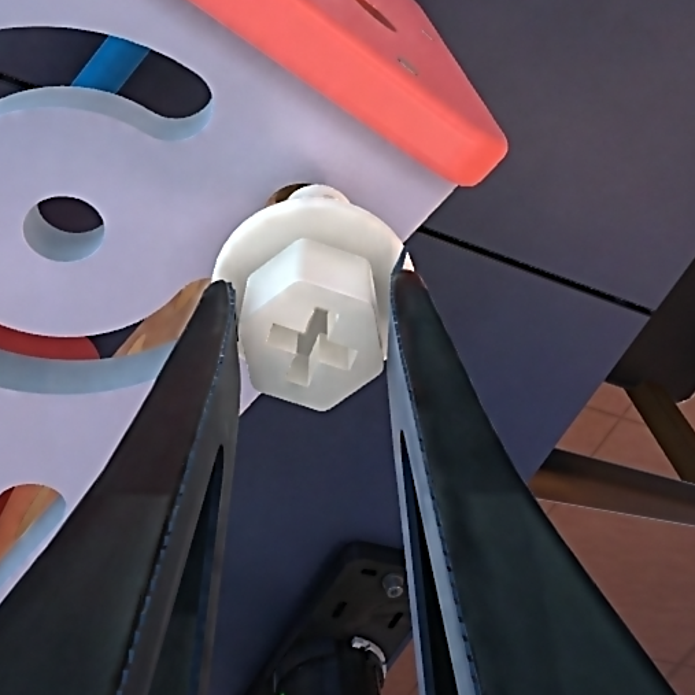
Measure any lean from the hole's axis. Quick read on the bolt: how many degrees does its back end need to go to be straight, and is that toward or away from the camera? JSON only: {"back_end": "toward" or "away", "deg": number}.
{"back_end": "away", "deg": 7}
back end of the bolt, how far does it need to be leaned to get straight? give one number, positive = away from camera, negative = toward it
+7°
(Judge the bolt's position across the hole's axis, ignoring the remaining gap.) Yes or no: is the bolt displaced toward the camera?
Yes
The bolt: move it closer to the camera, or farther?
Farther
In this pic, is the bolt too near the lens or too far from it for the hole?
Too near
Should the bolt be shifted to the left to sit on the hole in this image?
Yes
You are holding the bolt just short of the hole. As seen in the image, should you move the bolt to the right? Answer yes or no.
No
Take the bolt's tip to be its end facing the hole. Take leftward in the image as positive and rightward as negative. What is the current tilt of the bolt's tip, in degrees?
-6°
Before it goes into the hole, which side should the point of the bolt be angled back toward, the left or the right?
It should be angled back toward the left.
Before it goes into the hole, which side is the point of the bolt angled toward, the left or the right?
It's angled toward the right.
